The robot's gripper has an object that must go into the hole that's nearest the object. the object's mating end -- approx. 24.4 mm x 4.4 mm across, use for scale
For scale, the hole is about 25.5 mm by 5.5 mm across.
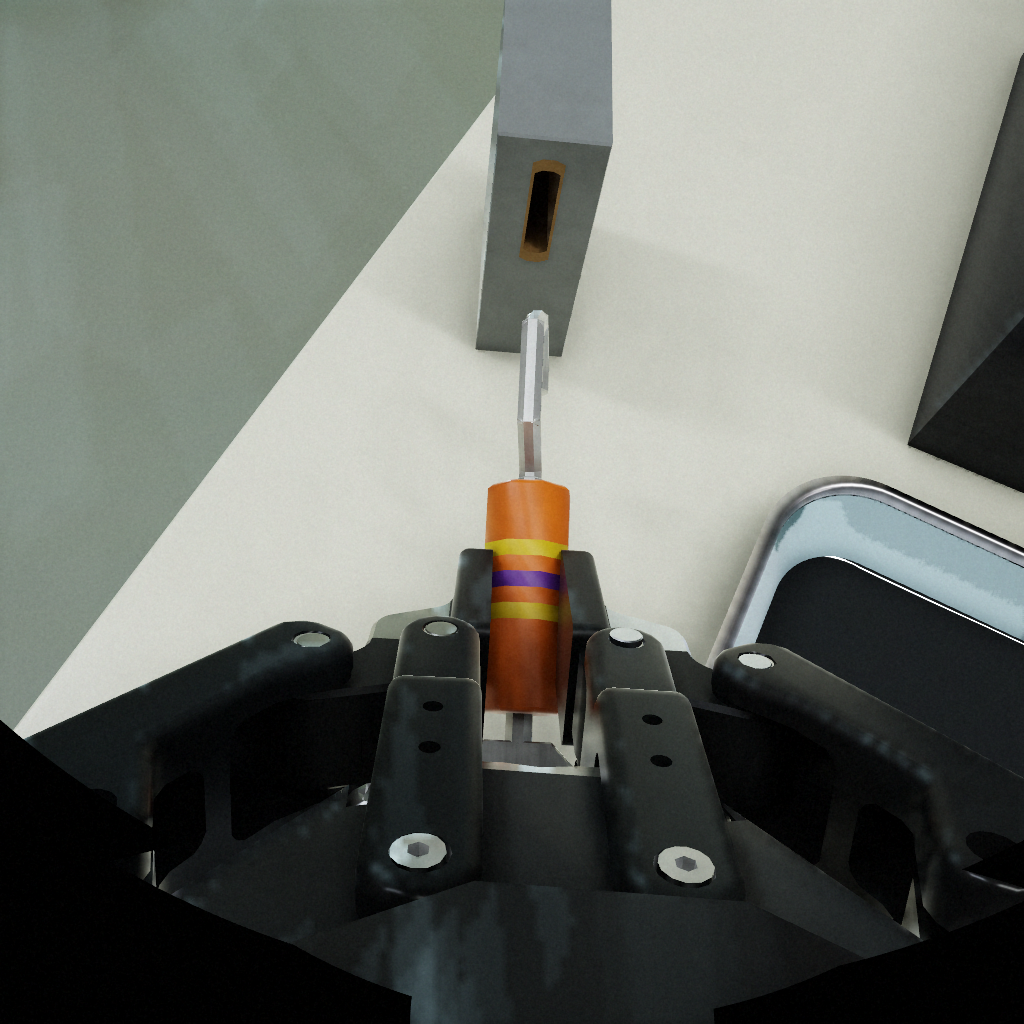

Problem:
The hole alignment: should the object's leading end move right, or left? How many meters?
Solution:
0.000 m
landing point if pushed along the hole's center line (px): (540, 212)
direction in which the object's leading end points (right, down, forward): [0.05, -0.97, 0.24]
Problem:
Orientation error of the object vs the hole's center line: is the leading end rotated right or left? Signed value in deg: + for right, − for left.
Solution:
1
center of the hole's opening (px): (541, 214)
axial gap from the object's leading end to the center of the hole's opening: 0.027 m
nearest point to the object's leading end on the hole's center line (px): (538, 312)
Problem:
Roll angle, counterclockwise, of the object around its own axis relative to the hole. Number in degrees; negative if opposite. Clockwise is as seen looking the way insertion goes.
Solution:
9
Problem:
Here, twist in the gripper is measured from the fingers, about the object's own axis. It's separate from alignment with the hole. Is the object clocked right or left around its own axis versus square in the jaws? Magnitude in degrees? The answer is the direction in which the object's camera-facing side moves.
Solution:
left, 7 deg
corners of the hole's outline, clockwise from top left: (535, 169), (561, 172), (546, 253), (522, 251)
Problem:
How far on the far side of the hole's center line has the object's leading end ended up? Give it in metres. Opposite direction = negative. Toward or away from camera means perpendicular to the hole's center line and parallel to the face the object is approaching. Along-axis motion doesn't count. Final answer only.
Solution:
0.000
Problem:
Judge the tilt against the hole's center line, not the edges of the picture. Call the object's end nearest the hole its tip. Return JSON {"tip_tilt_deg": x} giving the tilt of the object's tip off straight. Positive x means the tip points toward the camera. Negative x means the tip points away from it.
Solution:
{"tip_tilt_deg": 12}
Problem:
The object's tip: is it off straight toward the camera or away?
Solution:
Toward, by 12°.
